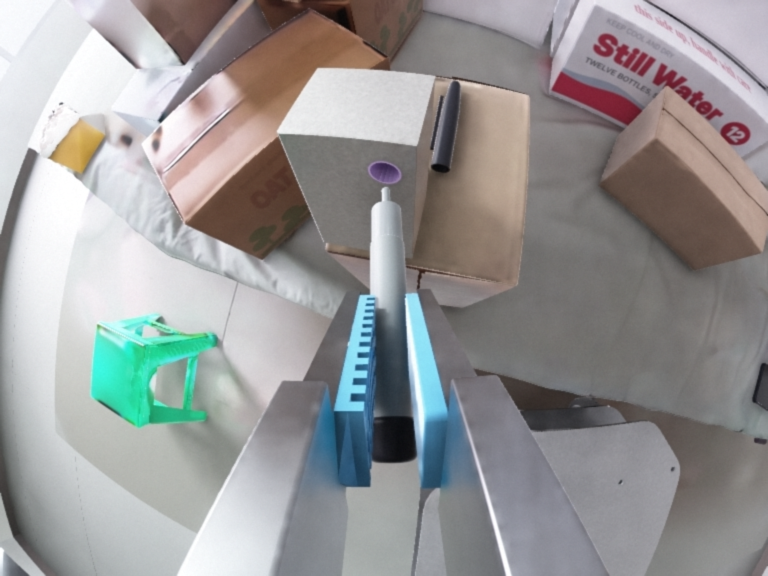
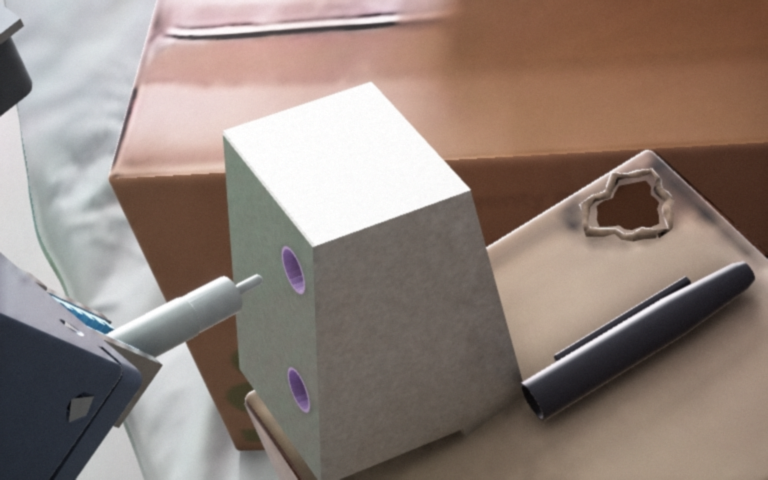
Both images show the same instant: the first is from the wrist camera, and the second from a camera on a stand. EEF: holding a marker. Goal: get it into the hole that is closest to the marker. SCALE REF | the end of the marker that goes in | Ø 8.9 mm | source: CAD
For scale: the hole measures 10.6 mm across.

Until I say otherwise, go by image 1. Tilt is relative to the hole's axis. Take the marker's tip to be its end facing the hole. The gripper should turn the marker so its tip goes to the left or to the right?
So the tip goes to the right.

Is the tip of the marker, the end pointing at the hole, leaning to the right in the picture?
No

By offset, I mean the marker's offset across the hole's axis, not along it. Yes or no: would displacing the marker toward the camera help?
No

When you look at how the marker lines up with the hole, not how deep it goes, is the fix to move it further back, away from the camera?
Yes

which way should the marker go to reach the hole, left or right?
left

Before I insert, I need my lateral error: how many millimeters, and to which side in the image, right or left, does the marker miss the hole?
1.9 mm, right

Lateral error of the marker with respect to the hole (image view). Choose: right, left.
Right

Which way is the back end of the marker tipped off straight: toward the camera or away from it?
The back end is tipped toward the camera.
